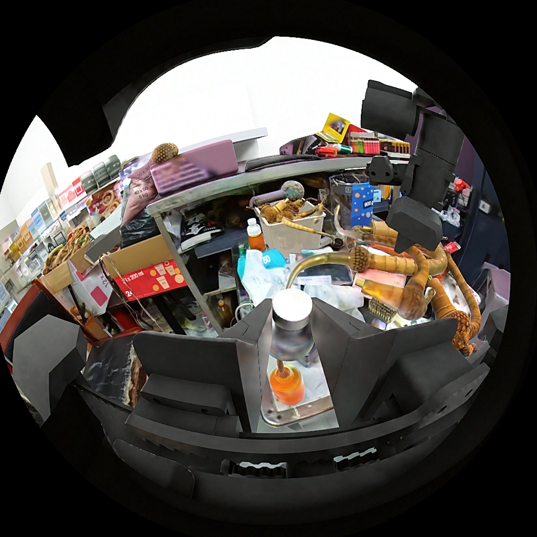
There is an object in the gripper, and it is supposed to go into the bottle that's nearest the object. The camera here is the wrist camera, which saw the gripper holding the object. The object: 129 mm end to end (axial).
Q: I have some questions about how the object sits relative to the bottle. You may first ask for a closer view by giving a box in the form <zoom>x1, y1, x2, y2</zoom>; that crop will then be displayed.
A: <zoom>230, 330, 330, 430</zoom>
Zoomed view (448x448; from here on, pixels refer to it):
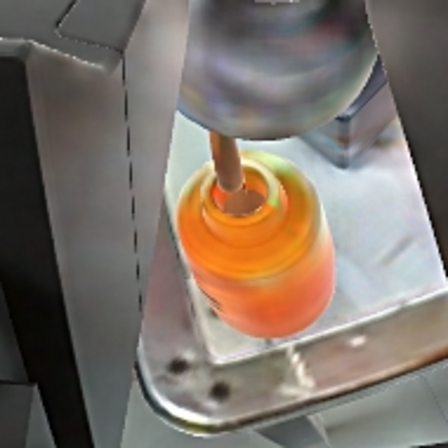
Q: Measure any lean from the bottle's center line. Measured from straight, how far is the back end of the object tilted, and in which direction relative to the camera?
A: 8°, toward the camera
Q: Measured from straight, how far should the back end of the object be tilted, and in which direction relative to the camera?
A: 8°, away from the camera
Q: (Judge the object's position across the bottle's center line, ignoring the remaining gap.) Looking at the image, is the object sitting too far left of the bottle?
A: Yes
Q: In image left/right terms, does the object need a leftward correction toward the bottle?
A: No
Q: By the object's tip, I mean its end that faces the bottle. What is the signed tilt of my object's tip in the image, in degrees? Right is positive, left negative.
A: -7°
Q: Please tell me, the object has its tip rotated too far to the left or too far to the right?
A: Too far to the left.
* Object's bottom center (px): (230, 181)
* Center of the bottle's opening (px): (239, 190)
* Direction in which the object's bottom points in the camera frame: [0.02, 0.73, 0.68]
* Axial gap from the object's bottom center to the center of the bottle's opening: 14 mm
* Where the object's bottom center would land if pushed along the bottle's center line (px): (237, 200)
